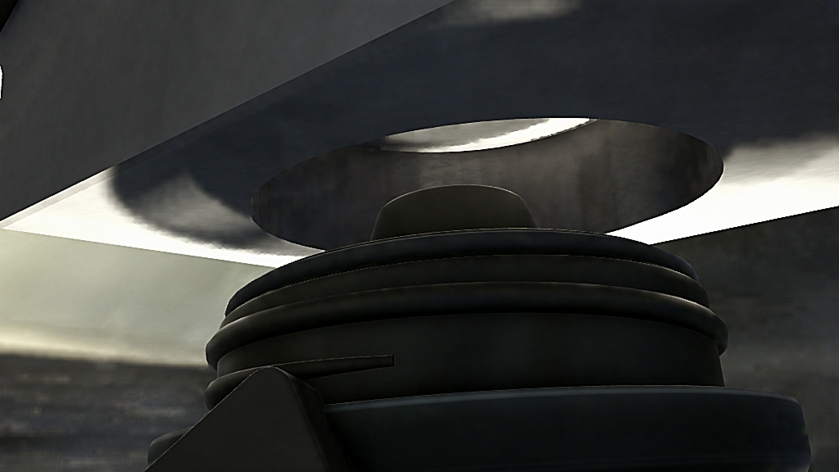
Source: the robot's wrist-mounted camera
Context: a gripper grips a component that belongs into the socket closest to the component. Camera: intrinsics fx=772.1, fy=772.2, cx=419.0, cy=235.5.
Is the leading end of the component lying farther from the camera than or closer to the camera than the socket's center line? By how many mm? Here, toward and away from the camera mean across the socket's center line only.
6.1 mm closer

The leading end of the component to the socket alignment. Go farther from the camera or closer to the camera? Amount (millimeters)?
6.1 mm farther

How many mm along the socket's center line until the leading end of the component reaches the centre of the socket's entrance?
2.2 mm

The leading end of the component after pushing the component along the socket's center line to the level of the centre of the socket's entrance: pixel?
(450, 199)

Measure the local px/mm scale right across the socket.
5.9

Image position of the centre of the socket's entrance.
(482, 207)

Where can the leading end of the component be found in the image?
(451, 212)

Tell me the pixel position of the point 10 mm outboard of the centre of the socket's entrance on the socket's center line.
(487, 264)

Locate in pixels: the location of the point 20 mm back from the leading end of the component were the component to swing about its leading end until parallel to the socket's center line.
(461, 335)

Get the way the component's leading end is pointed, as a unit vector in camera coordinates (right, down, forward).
[-0.06, -0.94, 0.33]

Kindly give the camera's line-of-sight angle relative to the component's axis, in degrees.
69

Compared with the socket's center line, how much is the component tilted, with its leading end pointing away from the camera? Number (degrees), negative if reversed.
6

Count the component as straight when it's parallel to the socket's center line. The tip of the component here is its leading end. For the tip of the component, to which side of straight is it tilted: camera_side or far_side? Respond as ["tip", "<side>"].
["tip", "far_side"]

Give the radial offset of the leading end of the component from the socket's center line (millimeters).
8.0
